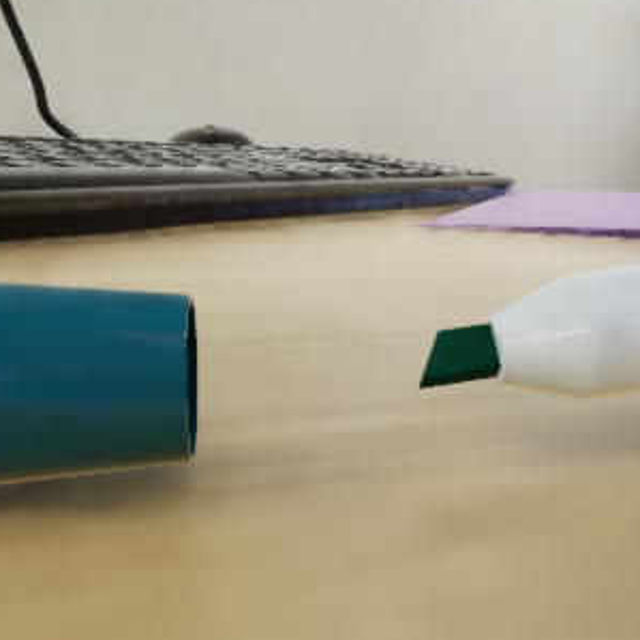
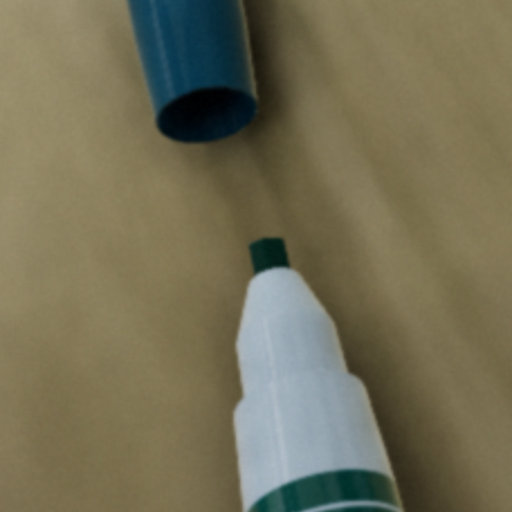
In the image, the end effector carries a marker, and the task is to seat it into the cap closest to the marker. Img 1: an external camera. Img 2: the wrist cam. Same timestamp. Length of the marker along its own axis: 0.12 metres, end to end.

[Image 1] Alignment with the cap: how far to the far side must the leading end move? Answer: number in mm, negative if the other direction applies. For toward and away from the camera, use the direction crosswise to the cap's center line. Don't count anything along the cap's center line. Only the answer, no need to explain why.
-3.7

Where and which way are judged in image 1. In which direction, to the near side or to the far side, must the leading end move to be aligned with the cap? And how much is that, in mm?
near side, 3.7 mm

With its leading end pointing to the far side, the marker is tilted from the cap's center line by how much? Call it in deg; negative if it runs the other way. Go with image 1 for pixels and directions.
+1

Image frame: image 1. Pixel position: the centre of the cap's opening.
[192, 377]

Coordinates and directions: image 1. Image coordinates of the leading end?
[416, 371]

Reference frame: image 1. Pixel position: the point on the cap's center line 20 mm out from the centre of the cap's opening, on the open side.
[430, 371]

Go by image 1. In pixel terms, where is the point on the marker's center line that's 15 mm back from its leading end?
[570, 347]

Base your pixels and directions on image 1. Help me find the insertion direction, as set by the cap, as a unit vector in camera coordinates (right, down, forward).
[-0.97, 0.01, -0.24]

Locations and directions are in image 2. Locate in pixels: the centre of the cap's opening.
[207, 115]

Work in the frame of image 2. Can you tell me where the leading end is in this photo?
[261, 236]

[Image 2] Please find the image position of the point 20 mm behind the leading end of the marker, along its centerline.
[290, 374]

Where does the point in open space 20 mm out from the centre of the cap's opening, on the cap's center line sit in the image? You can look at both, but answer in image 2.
[233, 246]

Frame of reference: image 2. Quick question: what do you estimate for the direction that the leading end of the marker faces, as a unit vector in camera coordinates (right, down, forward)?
[-0.23, -0.74, 0.63]

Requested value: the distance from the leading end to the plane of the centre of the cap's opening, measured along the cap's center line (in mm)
19.4 mm

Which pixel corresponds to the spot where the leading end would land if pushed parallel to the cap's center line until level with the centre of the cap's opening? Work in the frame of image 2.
[234, 110]

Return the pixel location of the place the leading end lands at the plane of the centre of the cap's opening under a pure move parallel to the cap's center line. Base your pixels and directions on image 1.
[195, 377]

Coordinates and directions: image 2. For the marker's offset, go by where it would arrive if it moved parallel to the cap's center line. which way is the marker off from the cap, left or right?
right
